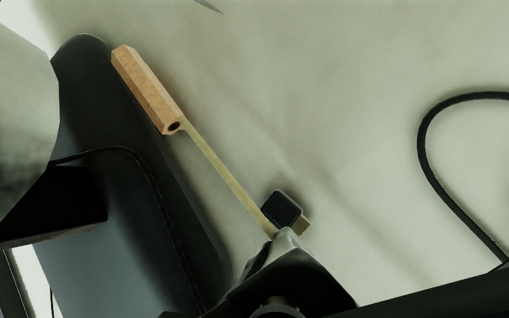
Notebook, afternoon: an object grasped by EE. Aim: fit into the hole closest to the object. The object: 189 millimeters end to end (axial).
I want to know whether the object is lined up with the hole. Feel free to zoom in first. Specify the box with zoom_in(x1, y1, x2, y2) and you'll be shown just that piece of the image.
zoom_in(130, 80, 230, 180)
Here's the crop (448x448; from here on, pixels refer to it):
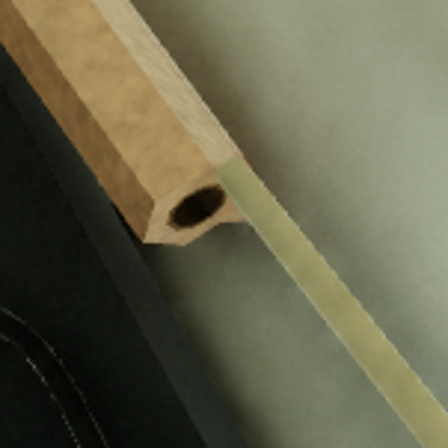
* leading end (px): (230, 170)

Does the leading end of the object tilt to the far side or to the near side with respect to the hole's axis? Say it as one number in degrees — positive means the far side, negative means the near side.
6

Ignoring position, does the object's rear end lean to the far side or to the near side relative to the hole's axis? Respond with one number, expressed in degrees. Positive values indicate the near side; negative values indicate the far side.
6
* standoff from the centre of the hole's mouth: 0.0007 m
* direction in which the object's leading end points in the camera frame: [-0.62, -0.73, 0.31]
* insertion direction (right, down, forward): [-0.60, -0.77, 0.22]

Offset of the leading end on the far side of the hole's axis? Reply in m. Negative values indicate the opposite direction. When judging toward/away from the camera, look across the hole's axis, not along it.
-0.0049

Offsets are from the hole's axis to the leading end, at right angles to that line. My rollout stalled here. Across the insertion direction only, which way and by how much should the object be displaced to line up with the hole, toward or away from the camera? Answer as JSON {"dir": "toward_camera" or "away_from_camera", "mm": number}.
{"dir": "away_from_camera", "mm": 4.9}
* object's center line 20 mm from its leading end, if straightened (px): (316, 287)
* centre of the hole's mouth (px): (197, 207)
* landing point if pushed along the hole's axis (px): (227, 165)
